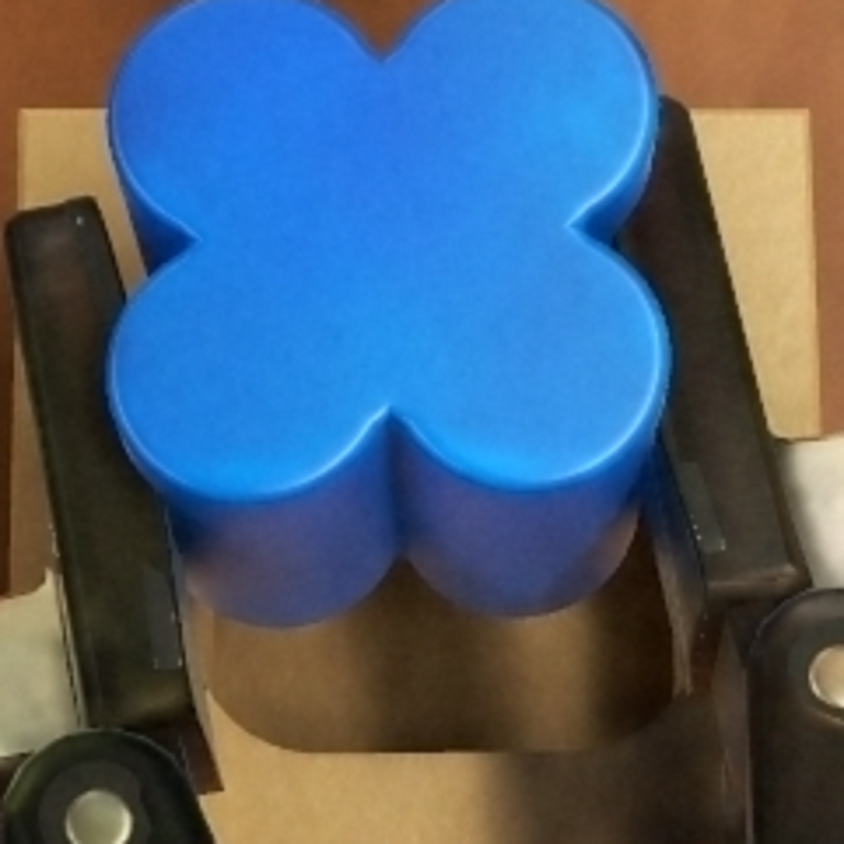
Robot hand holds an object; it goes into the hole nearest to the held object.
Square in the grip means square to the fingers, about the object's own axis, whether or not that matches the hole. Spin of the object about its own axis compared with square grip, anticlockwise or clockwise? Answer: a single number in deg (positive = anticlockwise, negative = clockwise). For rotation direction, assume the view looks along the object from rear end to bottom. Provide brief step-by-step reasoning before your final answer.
Across its bottom, its midline runs from (157, 410) to (633, 391)
Square in the fingers, that would run from (161, 445) to (629, 356)
So it's rolled about 9° clockwise
Final answer: -9
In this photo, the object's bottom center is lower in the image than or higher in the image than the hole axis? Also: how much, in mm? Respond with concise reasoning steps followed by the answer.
Bottom at (397, 400), hole at (447, 510)
Gap along the axis ≈ 4.2 mm
Pushed straight in, it lands at (397, 413)
Its miss has a component of 96.0 px toward the top of the picture
Scale that way ≈ 12.6 px/mm
Offset = 96.0 / 12.6 = 7.6 mm
Final answer: 7.6 mm higher
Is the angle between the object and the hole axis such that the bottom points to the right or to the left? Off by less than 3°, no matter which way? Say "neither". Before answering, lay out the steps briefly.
Bottom at (397, 400)
30 mm back along its center line: (389, 280)
If it were straight, that would be at (393, 288)
The difference has a component of 3.6 px to the left
At about 14.89 px/mm, that's 3.6 / 14.89 = 0.2 mm
Its rear end leans asin(0.2 / 30) = 0° that way
Final answer: neither
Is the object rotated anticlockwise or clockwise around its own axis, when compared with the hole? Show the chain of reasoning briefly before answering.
Across its bottom, its midline runs from (157, 410) to (633, 391)
Matched to the hole, that would run from (157, 402) to (634, 398)
So it's rolled about 2° anticlockwise
Final answer: Anticlockwise
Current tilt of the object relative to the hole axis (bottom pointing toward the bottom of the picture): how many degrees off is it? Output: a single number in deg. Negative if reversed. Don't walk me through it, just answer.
1
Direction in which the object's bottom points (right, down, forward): [-0.05, 0.24, 0.97]
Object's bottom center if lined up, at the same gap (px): (447, 498)
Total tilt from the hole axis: 1°
